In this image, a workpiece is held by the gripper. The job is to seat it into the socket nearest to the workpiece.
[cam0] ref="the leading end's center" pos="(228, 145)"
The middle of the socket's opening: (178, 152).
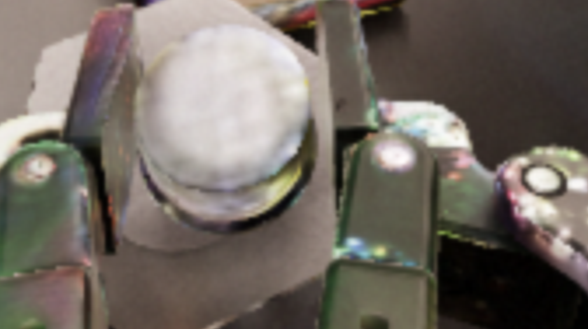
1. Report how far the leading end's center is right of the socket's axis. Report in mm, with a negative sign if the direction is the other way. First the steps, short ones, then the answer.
Leading end at (228, 145), socket at (178, 152)
Gap along the axis ≈ 9.1 mm
Pushed straight in, it lands at (231, 158)
Its miss has a component of 48.5 px right
Scale that way ≈ 5.38 px/mm
Offset = 48.5 / 5.38 = 9.0 mm
=> 9.0
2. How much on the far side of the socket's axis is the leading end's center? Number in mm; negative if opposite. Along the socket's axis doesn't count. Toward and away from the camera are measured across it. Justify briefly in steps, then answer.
Leading end at (228, 145), socket at (178, 152)
Gap along the axis ≈ 9.1 mm
Pushed straight in, it lands at (231, 158)
Its miss has a component of 23.5 px closer to the camera
Scale that way ≈ 5.27 px/mm
Offset = 23.5 / 5.27 = 4.5 mm
=> -4.5
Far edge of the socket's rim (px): (153, 67)
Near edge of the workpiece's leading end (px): (256, 231)
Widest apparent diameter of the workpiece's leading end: 181 px
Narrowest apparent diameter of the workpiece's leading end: 171 px
